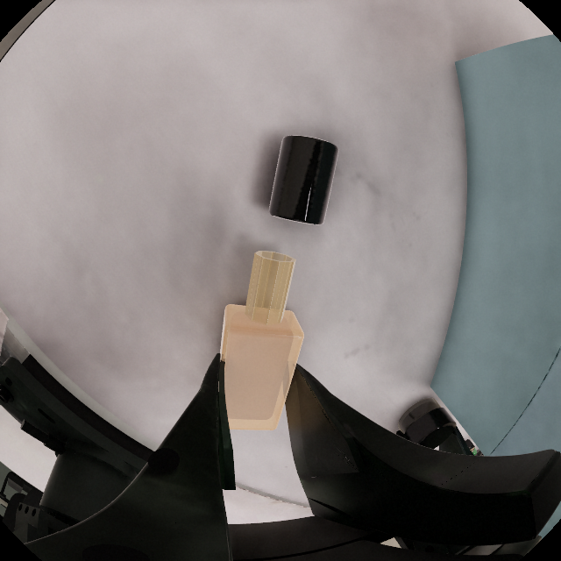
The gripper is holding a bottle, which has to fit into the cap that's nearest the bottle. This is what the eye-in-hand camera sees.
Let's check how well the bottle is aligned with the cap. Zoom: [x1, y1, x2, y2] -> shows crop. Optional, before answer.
[180, 170, 420, 410]
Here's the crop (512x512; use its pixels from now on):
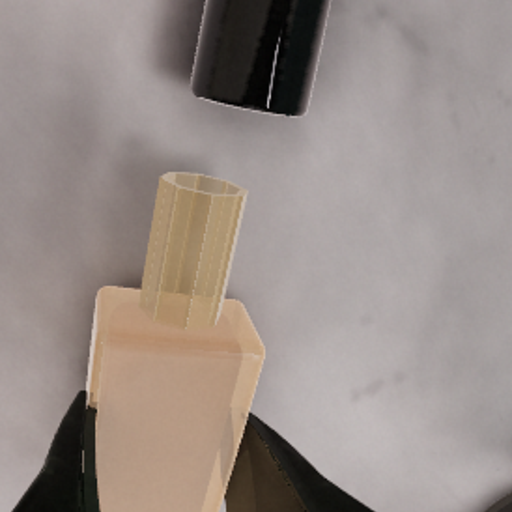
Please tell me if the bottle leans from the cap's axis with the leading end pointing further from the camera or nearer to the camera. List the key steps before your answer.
Leading end at (204,183)
50 mm back along its center line: (162,404)
If it were straight, that would be at (165,399)
The difference has a component of 6.4 px nearer to the camera
At about 2.76 px/mm, that's 6.4 / 2.76 = 2.3 mm
Its tail end leans asin(2.3 / 50) = 3° that way, so its leading end points further from the camera
Answer: further
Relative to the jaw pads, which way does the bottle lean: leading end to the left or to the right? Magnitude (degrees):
0°
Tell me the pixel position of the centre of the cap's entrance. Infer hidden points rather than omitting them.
(247,104)
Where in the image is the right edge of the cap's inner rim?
(297,114)
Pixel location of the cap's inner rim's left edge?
(197,94)
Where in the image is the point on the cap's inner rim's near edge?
(248,110)
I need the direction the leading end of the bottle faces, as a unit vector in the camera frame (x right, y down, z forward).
[0.19, -0.93, -0.30]
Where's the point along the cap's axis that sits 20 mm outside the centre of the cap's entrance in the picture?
(226,208)
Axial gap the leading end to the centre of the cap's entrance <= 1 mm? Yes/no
no
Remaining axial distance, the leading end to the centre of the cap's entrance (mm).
15.9 mm
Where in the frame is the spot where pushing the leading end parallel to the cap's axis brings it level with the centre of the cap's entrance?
(220,99)
